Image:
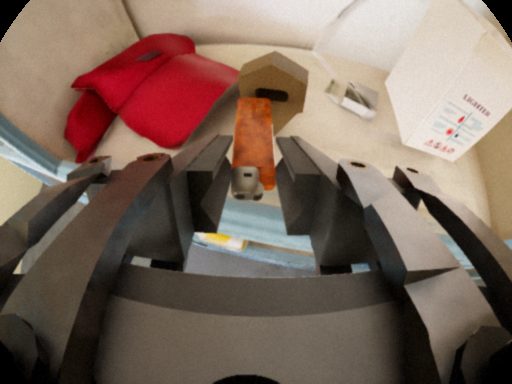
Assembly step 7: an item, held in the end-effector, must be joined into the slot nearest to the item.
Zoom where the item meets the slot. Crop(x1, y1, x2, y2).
crop(190, 70, 340, 220)
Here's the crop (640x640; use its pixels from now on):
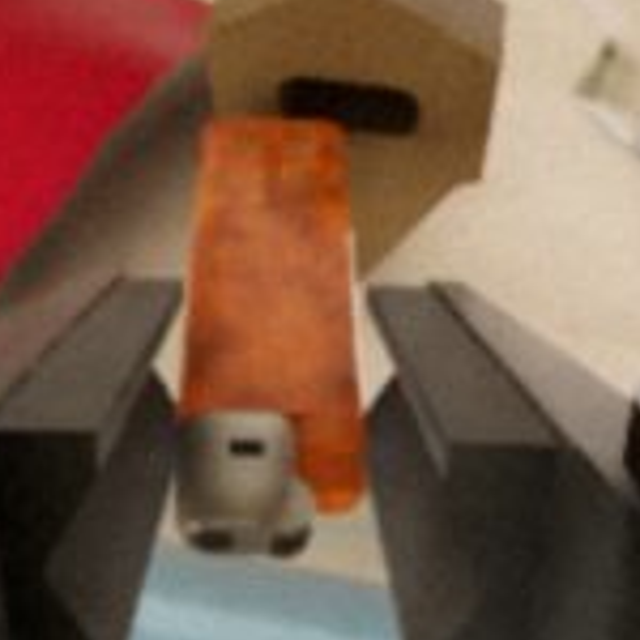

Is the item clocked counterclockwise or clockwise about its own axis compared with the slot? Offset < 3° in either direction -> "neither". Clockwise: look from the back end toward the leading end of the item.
Clockwise

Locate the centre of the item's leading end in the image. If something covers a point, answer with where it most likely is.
[273, 140]

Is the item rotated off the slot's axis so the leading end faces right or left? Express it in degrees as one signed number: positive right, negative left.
-11

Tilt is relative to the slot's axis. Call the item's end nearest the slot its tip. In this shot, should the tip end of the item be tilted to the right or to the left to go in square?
It should be tilted to the right.

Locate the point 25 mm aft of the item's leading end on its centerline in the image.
[272, 236]

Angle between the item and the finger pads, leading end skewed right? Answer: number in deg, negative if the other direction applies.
-1

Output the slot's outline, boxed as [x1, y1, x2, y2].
[278, 77, 420, 136]

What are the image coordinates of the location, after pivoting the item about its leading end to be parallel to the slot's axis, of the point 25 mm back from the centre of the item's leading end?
[238, 249]

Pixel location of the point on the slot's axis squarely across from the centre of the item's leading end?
[340, 136]

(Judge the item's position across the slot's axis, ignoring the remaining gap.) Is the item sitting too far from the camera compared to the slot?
Yes

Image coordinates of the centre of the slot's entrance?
[348, 106]

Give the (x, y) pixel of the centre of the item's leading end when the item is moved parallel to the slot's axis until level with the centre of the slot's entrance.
[283, 111]

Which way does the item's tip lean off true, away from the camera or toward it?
Away

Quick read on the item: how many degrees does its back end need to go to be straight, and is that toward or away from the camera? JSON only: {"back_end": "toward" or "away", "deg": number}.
{"back_end": "away", "deg": 11}

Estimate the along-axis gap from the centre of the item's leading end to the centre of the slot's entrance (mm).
8

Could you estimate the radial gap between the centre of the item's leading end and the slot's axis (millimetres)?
12
